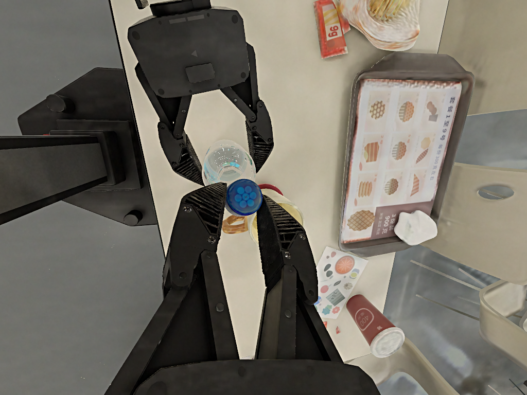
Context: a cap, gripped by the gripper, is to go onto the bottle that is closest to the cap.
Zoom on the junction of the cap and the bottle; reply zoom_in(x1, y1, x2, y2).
zoom_in(180, 140, 280, 240)
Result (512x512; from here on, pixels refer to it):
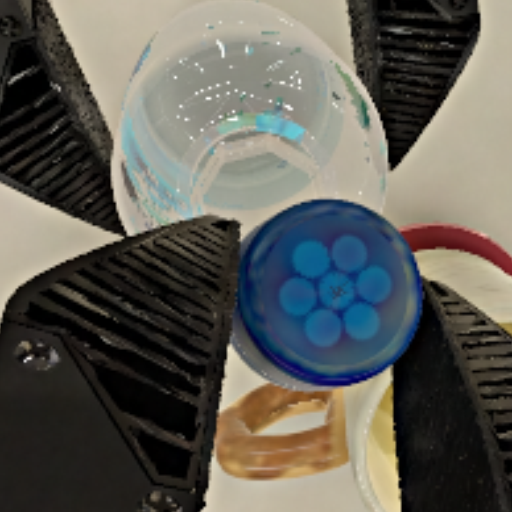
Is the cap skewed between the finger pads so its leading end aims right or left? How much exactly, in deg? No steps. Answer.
0 deg
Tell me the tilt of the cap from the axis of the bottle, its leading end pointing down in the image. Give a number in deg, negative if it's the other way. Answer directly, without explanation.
23
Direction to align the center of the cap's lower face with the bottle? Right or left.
left
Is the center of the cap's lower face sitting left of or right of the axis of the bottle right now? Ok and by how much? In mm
right, 6.5 mm
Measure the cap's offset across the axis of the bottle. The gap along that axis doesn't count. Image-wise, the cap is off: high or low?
Low
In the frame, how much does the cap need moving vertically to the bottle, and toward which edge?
11.5 mm, toward the top edge
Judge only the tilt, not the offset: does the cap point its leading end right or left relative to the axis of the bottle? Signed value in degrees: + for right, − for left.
-11
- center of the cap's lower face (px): (309, 301)
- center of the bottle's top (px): (262, 212)
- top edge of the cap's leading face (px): (296, 212)
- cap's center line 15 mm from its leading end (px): (333, 291)
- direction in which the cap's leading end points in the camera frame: [-0.36, 0.11, 0.93]
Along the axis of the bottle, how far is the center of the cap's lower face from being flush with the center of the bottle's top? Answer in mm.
Can't tell exactly when looking along the axis: roughly 7 to 27 mm. A side view would settle it.
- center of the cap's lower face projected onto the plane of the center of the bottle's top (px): (299, 269)
